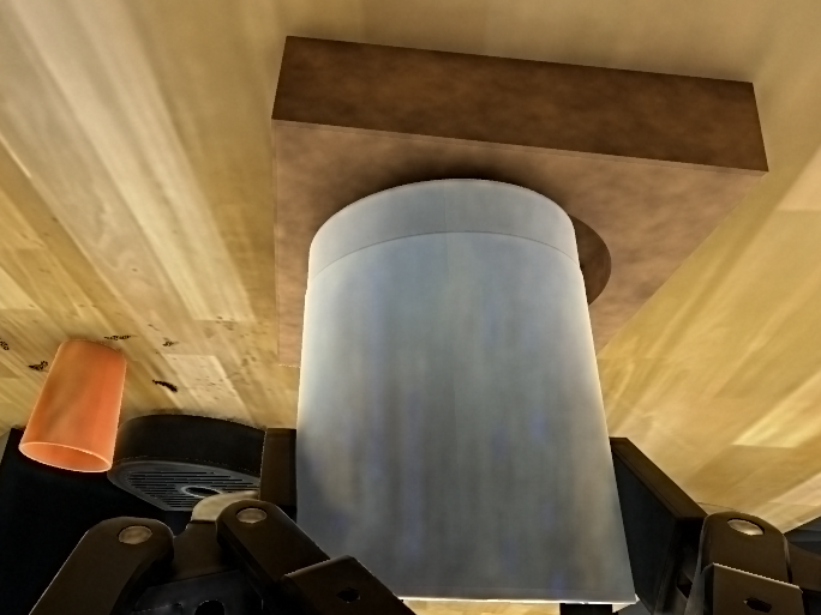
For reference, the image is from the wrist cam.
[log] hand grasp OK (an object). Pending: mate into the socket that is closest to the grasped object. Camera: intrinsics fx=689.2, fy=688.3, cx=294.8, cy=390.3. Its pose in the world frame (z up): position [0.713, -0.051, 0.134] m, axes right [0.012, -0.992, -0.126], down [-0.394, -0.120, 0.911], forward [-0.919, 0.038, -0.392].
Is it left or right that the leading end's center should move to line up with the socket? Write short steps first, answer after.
Leading end at (437, 250), socket at (475, 279)
Gap along the axis ≈ 5.2 mm
Pushed straight in, it lands at (437, 233)
Its miss has a component of 39.5 px left
Scale that way ≈ 3.87 px/mm
Offset = 39.5 / 3.87 = 10.2 mm
Final answer: right
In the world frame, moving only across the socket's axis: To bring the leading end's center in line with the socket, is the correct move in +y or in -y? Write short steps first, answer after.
Move right ≈ 10.2 mm, along [0.20, -0.98, 0.00]
Move away from the camera ≈ 21.2 mm, along [-0.98, -0.20, 0.00]
y: 10.2 × -0.98 + 21.2 × -0.2 = -14.2 mm
Final answer: -y
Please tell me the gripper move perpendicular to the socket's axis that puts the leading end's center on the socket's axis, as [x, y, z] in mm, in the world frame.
[-18.7, -14.2, 0.0]
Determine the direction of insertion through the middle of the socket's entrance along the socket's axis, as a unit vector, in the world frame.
[0.00, 0.00, -1.00]
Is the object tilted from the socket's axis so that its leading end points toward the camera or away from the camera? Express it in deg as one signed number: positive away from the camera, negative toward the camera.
-7
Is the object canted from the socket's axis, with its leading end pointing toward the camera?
yes
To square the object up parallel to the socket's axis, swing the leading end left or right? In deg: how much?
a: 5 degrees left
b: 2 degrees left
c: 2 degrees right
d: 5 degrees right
d
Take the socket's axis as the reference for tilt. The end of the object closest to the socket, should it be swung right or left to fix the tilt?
It should be swung right.
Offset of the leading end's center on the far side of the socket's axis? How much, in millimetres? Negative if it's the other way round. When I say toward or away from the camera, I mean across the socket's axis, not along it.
-21.2
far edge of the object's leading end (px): (436, 302)
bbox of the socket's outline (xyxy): [352, 198, 610, 338]
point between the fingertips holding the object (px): (436, 457)
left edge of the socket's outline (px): (352, 279)
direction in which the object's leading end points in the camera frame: [0.02, -0.96, 0.29]
